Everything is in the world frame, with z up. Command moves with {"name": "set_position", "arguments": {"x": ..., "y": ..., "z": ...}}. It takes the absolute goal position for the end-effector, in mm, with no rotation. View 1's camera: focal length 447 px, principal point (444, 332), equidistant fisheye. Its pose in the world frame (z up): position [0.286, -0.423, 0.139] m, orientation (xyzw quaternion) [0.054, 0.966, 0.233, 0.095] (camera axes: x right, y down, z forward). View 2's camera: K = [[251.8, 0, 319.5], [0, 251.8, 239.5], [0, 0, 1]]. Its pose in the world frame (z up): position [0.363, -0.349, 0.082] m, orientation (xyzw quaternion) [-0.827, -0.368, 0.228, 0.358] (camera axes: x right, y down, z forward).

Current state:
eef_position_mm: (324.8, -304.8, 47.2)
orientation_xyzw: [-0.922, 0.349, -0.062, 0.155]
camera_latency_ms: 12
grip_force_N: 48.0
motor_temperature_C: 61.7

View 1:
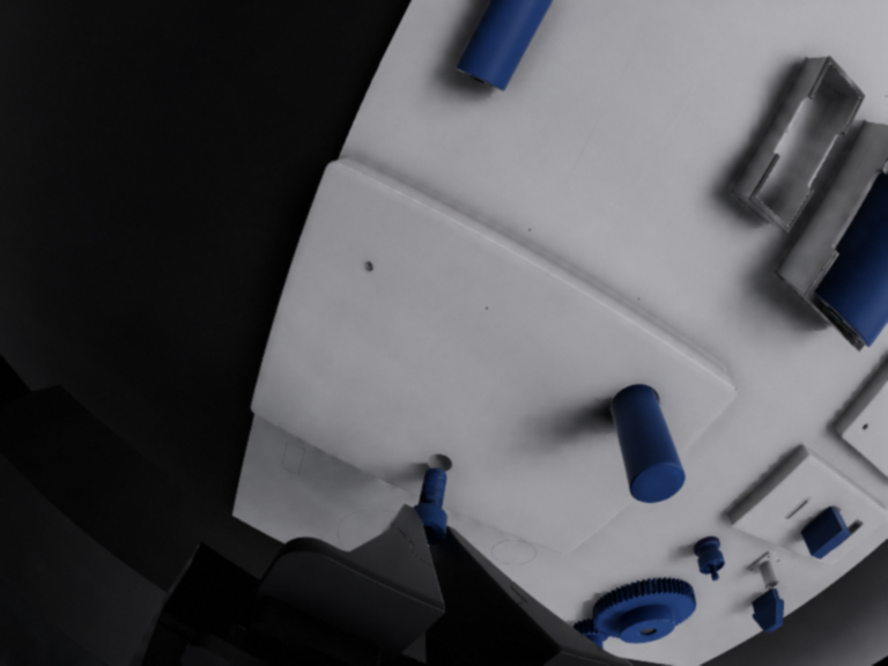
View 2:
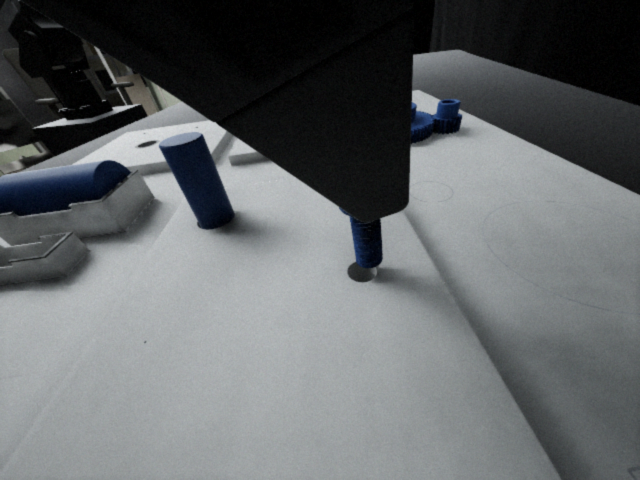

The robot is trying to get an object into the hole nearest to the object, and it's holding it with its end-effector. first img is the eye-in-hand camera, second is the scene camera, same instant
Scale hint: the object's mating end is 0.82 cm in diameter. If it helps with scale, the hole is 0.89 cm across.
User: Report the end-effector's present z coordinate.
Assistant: 47.2

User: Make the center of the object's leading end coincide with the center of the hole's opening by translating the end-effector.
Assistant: {"name": "set_position", "arguments": {"x": 323.8, "y": -307.1, "z": 42.8}}

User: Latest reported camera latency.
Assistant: 12 ms
